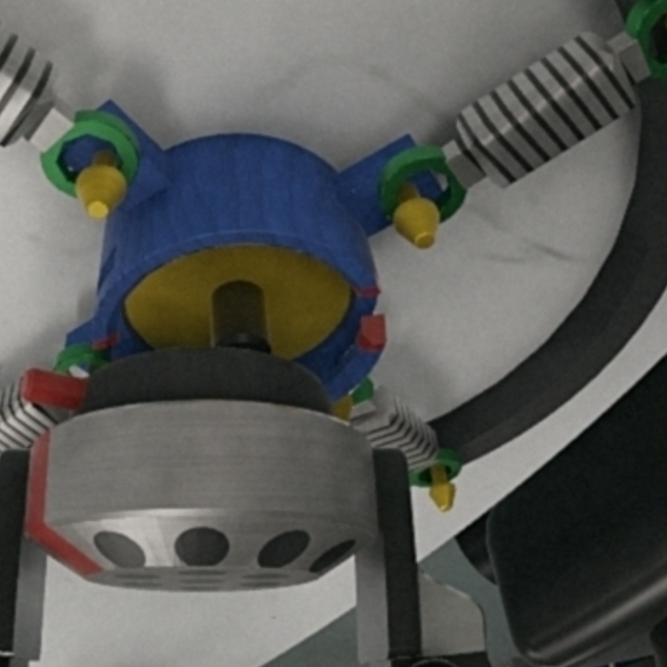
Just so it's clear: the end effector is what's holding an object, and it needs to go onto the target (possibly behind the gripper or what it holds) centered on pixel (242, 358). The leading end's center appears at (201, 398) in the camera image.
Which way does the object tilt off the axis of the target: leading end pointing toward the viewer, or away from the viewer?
Toward
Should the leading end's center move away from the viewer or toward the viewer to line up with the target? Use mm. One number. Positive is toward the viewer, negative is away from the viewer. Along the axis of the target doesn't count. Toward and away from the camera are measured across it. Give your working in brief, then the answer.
Leading end at (201, 398), target at (242, 358)
Gap along the axis ≈ 8.4 mm
Pushed straight on, it lands at (200, 364)
Its miss has a component of 4.3 px away from the viewer
Scale that way ≈ 3.18 px/mm
Offset = 4.3 / 3.18 = 1.4 mm
=> 1.4
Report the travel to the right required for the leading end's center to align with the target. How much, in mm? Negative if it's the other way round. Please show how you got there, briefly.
Leading end at (201, 398), target at (242, 358)
Gap along the axis ≈ 8.4 mm
Pushed straight on, it lands at (200, 364)
Its miss has a component of 41.8 px to the left
Scale that way ≈ 5.01 px/mm
Offset = 41.8 / 5.01 = 8.3 mm
=> 8.3
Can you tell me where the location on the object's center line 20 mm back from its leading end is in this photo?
(201, 499)
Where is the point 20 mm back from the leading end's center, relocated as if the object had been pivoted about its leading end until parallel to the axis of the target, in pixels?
(202, 489)
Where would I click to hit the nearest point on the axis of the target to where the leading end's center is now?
(244, 392)
